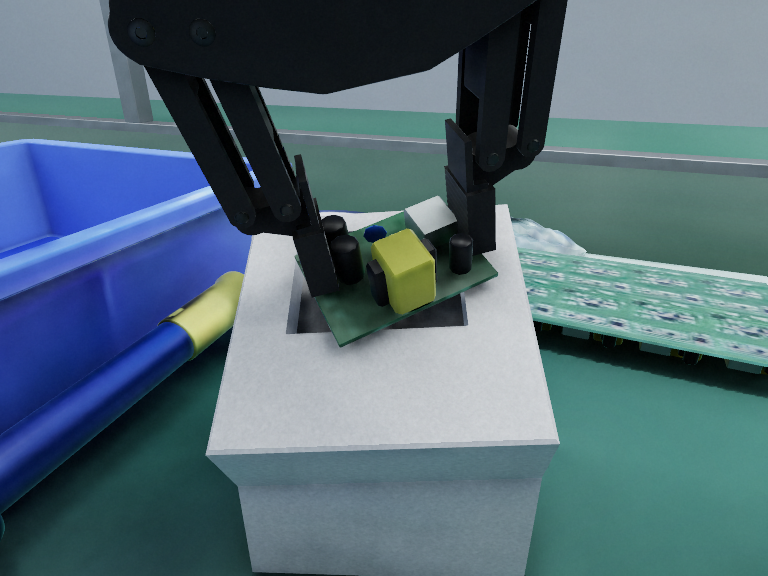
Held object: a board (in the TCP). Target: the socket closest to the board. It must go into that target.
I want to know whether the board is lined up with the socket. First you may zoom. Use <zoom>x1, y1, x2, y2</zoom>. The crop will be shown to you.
<zoom>210, 50, 630, 470</zoom>
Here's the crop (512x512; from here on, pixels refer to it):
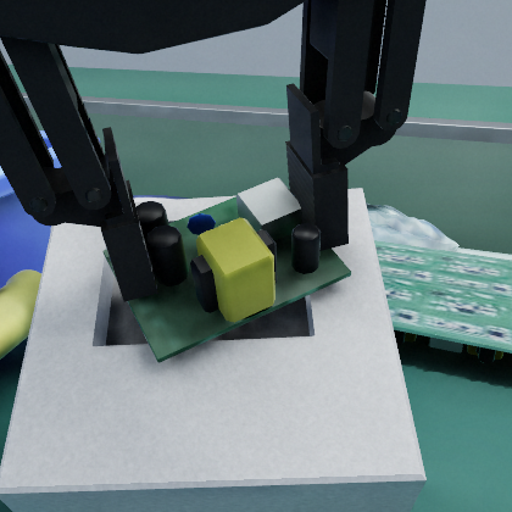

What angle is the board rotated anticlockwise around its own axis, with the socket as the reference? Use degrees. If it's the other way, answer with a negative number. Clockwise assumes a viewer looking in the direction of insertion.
25

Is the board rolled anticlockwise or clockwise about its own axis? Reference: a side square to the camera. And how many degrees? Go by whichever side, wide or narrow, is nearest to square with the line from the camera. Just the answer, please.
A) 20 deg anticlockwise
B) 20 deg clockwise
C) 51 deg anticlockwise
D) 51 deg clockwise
A

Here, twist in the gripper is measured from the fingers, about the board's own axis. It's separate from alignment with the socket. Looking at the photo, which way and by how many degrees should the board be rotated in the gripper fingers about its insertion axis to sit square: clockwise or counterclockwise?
clockwise, 11°

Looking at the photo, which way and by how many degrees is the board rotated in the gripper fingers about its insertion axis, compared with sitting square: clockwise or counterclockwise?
counterclockwise, 11°

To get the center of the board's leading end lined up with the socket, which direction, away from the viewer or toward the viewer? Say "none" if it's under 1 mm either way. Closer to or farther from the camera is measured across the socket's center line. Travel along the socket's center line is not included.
none

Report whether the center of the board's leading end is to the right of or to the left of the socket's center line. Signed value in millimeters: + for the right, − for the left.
5

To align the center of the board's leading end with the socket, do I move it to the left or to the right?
Left

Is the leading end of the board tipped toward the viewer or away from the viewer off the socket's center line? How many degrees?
1 deg toward

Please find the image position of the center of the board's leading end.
(222, 264)

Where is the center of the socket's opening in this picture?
(202, 275)

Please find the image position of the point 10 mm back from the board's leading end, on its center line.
(218, 235)

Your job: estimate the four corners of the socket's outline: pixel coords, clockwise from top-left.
(108, 224), (299, 213), (315, 336), (92, 346)

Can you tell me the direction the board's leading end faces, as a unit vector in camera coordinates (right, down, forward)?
[0.10, 0.62, 0.78]

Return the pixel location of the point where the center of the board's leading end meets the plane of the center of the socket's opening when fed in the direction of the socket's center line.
(223, 271)

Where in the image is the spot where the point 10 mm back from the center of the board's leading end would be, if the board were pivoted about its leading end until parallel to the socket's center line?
(219, 235)
